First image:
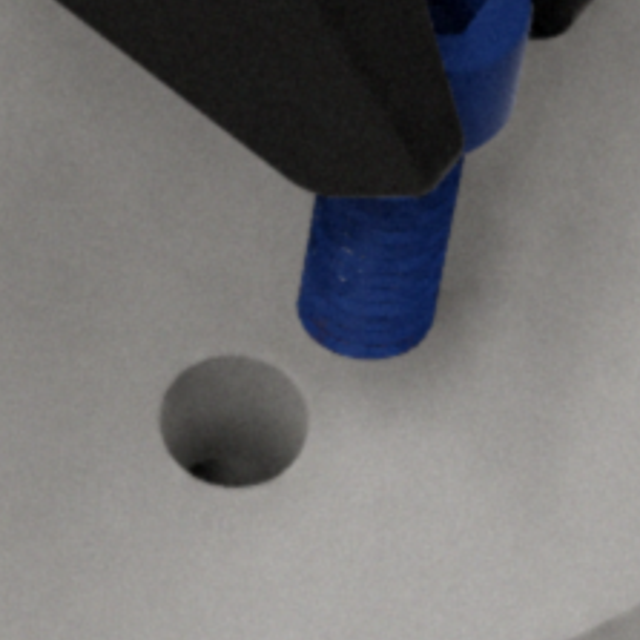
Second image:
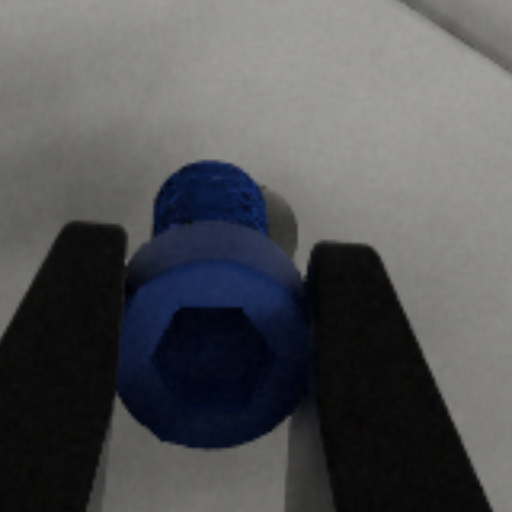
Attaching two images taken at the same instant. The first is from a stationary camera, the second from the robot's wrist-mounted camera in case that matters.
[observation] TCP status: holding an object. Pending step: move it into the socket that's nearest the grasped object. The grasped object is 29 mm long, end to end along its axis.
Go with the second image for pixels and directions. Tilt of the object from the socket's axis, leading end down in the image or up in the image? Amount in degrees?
up, 2 deg
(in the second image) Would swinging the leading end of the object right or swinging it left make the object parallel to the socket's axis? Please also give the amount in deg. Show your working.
Leading end at (209, 211)
20 mm back along its center line: (210, 309)
If it were straight, that would be at (290, 293)
The difference has a component of 76.9 px left
At about 14.56 px/mm, that's 76.9 / 14.56 = 5.3 mm
Its tail end leans asin(5.3 / 20) = 15° that way, so its leading end points right
Answer: left, 15 deg
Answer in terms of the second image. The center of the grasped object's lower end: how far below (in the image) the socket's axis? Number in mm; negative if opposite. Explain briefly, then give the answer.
Leading end at (209, 211), socket at (242, 240)
Gap along the axis ≈ 9.9 mm
Pushed straight in, it lands at (175, 176)
Its miss has a component of 71.2 px up in the image
Scale that way ≈ 12.2 px/mm
Offset = 71.2 / 12.2 = 5.8 mm
Answer: -5.8
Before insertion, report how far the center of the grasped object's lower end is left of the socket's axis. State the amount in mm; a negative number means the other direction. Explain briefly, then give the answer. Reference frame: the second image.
Leading end at (209, 211), socket at (242, 240)
Gap along the axis ≈ 9.9 mm
Pushed straight in, it lands at (175, 176)
Its miss has a component of 66.3 px left
Scale that way ≈ 12.37 px/mm
Offset = 66.3 / 12.37 = 5.4 mm
Answer: +5.4
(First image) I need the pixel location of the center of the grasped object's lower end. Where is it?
(364, 314)
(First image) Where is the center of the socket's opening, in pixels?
(234, 419)
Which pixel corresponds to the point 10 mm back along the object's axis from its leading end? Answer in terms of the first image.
(385, 203)
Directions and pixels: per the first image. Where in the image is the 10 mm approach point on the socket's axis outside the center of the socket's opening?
(239, 344)
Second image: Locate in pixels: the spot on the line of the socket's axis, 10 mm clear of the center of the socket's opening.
(280, 278)
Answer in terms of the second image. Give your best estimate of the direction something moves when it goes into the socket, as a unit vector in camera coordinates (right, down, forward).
[-0.33, -0.26, 0.91]
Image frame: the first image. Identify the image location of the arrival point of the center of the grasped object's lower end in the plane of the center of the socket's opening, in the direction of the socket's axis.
(357, 389)
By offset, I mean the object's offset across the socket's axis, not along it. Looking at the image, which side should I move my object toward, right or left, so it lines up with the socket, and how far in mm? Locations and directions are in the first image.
Left, 7.4 mm
